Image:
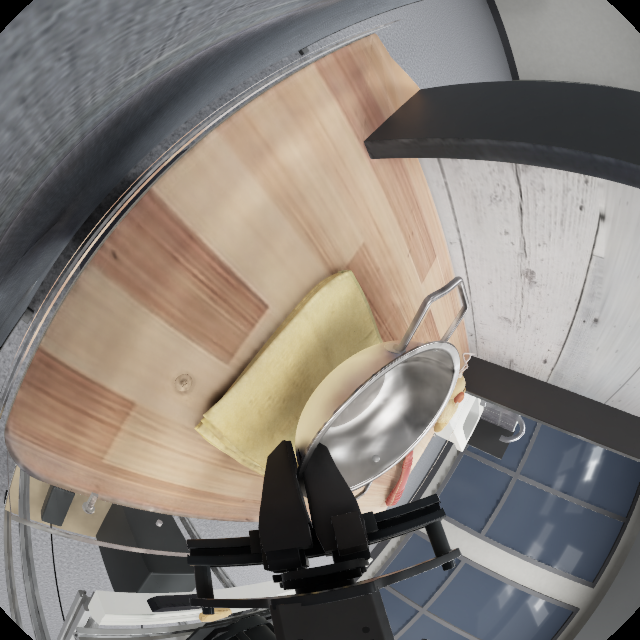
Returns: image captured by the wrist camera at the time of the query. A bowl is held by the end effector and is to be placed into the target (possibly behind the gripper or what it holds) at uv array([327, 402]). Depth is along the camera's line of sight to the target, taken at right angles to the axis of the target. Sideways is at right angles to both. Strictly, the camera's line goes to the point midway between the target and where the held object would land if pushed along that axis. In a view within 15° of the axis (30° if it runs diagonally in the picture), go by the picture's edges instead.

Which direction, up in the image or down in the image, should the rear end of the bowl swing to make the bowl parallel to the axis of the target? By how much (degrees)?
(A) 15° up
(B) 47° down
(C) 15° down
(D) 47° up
A
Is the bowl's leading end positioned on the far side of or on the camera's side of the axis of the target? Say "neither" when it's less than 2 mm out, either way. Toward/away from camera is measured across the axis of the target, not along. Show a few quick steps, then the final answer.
Leading end at (351, 394), target at (327, 402)
Gap along the axis ≈ 10.1 mm
Pushed straight in, it lands at (337, 386)
Its miss has a component of 0.3 px away from the camera
Scale that way ≈ 1.05 px/mm
Offset = 0.3 / 1.05 = 0.3 mm
=> neither
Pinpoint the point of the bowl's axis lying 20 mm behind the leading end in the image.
(375, 419)
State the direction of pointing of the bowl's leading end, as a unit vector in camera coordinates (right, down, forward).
[-0.53, -0.47, 0.71]
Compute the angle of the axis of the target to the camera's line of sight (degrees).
55
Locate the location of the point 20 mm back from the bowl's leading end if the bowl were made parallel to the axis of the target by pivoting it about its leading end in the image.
(382, 411)
